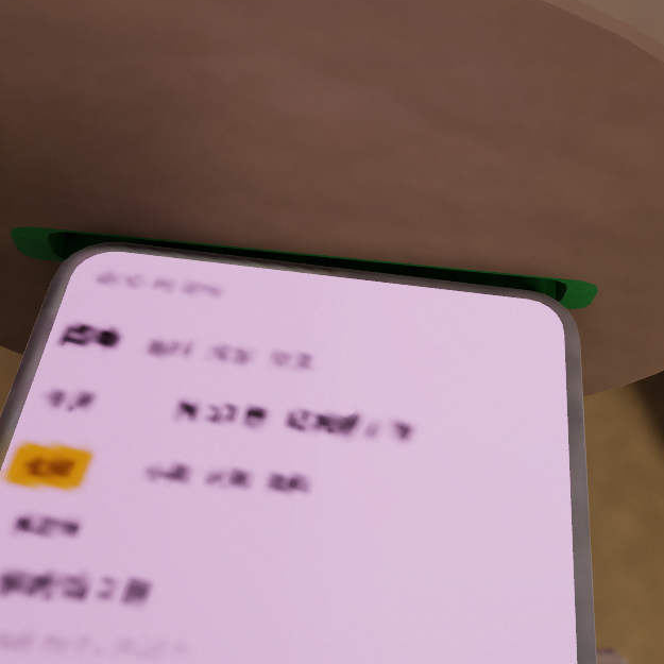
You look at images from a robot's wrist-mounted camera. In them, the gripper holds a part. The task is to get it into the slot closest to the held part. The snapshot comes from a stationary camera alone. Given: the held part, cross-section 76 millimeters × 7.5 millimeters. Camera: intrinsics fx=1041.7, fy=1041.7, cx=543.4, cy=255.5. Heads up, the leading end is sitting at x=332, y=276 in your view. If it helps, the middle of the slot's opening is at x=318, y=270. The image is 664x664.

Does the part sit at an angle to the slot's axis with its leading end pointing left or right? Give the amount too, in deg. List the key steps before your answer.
Leading end at x=332, y=276
50 mm back along its center line: x=284, y=595
If it were straight, that would be at x=294, y=621
The difference has a component of 12.3 px left
At about 8.18 px/mm, that's 12.3 / 8.18 = 1.5 mm
Its back end leans asin(1.5 / 50) = 2° that way, so its leading end points right
So: Right, 2 deg
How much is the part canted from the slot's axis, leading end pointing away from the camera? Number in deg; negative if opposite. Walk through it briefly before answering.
If it were straight, the part would be seen about 64° from end-on
It's seen about 51° from end-on
Its back end leans 64 - 51 = 13° toward the camera, so its leading end points away from the camera
So: 13
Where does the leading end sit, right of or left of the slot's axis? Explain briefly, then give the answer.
Leading end at x=332, y=276, slot at x=318, y=270
Gap along the axis ≈ 1.9 mm
Pushed straight in, it lands at x=333, y=265
Its miss has a component of 14.6 px right
Scale that way ≈ 6.65 px/mm
Offset = 14.6 / 6.65 = 2.2 mm
So: Right
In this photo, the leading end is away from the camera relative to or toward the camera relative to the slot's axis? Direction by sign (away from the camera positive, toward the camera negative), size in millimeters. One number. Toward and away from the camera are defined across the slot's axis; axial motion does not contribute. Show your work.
Leading end at x=332, y=276, slot at x=318, y=270
Gap along the axis ≈ 1.9 mm
Pushed straight in, it lands at x=333, y=265
Its miss has a component of 6.6 px toward the camera
Scale that way ≈ 2.9 px/mm
Offset = 6.6 / 2.9 = 2.3 mm
So: -2.3
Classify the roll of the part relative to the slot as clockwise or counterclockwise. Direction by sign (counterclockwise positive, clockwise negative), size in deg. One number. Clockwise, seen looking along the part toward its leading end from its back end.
0
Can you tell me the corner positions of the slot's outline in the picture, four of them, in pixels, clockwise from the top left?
x=42, y=229, x=571, y=281, x=558, y=306, x=56, y=259
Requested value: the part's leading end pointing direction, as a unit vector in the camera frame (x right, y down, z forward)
[-0.02, -0.76, 0.65]
